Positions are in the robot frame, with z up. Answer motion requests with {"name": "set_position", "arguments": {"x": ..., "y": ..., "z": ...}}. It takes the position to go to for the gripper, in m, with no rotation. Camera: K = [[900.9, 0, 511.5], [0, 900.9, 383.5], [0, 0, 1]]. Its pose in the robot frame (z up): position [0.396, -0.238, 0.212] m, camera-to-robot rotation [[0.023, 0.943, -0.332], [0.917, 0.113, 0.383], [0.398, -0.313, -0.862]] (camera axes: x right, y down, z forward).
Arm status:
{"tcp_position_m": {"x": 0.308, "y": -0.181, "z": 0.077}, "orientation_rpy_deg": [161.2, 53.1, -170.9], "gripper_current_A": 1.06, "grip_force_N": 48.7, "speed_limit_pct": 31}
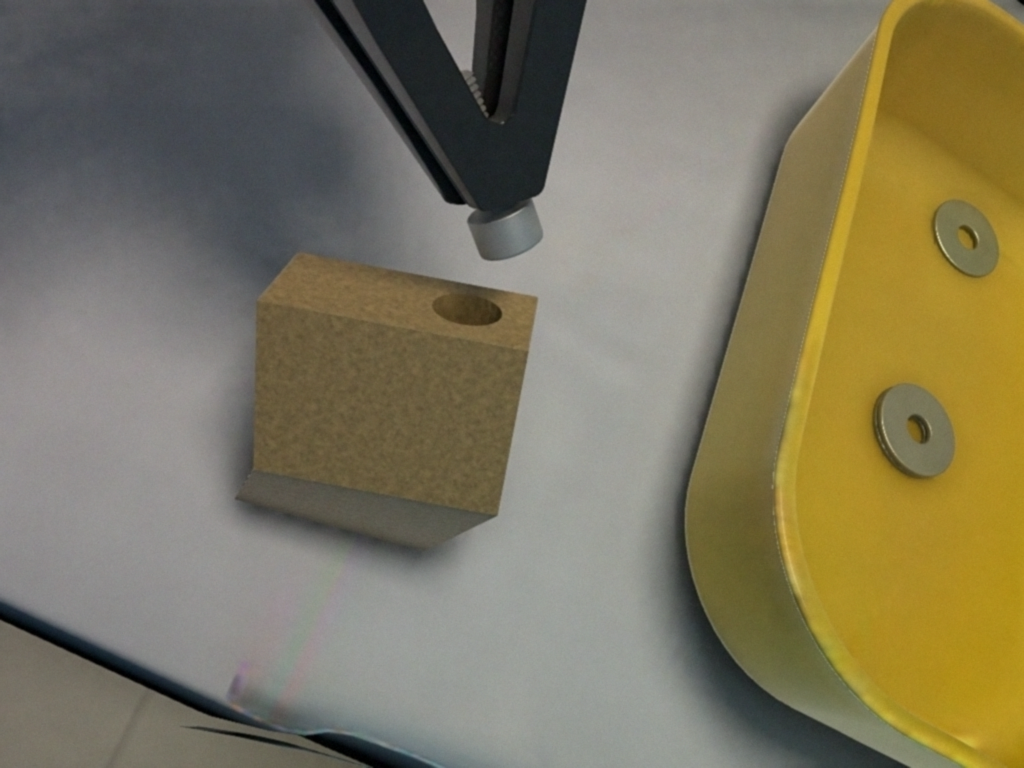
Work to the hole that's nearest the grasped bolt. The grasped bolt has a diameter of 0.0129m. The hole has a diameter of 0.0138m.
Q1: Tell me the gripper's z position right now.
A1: 0.077

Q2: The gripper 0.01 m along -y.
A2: {"name": "set_position", "arguments": {"x": 0.308, "y": -0.191, "z": 0.077}}

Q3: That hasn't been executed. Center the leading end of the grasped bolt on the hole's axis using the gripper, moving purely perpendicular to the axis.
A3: {"name": "set_position", "arguments": {"x": 0.309, "y": -0.188, "z": 0.077}}

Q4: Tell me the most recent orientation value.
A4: [161.2, 53.1, -170.9]
